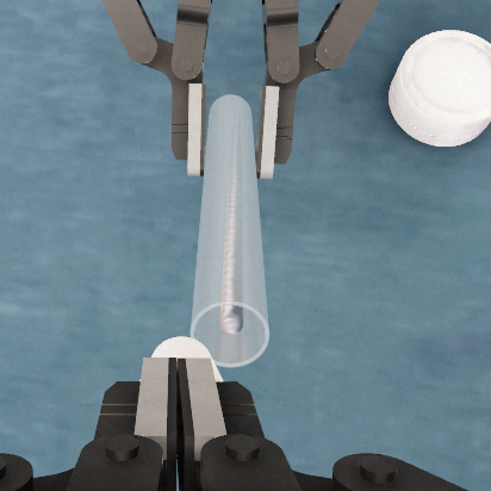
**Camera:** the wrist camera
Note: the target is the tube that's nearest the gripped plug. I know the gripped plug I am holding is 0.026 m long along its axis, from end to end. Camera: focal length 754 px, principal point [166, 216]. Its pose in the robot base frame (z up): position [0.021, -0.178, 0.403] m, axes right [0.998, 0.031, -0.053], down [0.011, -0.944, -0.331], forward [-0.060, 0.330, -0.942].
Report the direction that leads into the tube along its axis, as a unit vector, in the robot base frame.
[0.01, 0.70, -0.72]
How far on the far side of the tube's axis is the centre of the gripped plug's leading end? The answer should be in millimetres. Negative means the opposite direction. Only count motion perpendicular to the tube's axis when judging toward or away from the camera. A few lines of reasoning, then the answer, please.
Leading end at [181, 366], tube at [229, 335]
Gap along the axis ≈ 20.4 mm
Pushed straight in, it lands at [185, 319]
Its miss has a component of 13.8 px towards the camera
Scale that way ≈ 3.18 px/mm
Offset = 13.8 / 3.18 = 4.3 mm
=> -4.3
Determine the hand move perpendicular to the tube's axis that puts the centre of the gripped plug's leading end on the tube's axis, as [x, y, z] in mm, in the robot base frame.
[11.7, -3.4, -3.1]
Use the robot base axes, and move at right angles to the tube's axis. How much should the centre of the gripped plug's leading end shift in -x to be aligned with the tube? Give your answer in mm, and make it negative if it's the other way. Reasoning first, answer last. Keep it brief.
Move right ≈ 11.9 mm, along [1.00, -0.03, -0.01]
Move away from the camera ≈ 4.3 mm, along [-0.03, -0.72, -0.70]
x: 11.9 × 1.0 + 4.3 × -0.03 = 11.8 mm
=> -11.8
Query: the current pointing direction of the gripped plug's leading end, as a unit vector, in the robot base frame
[-0.04, 0.48, -0.88]
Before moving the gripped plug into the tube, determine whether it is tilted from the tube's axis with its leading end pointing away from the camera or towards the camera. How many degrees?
away, 16°
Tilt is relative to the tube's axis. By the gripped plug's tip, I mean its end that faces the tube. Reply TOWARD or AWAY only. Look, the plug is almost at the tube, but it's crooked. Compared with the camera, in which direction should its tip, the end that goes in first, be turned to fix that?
TOWARD
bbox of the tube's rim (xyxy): [195, 305, 264, 364]
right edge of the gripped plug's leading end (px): [213, 367]
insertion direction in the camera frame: [0.07, -0.42, 0.90]
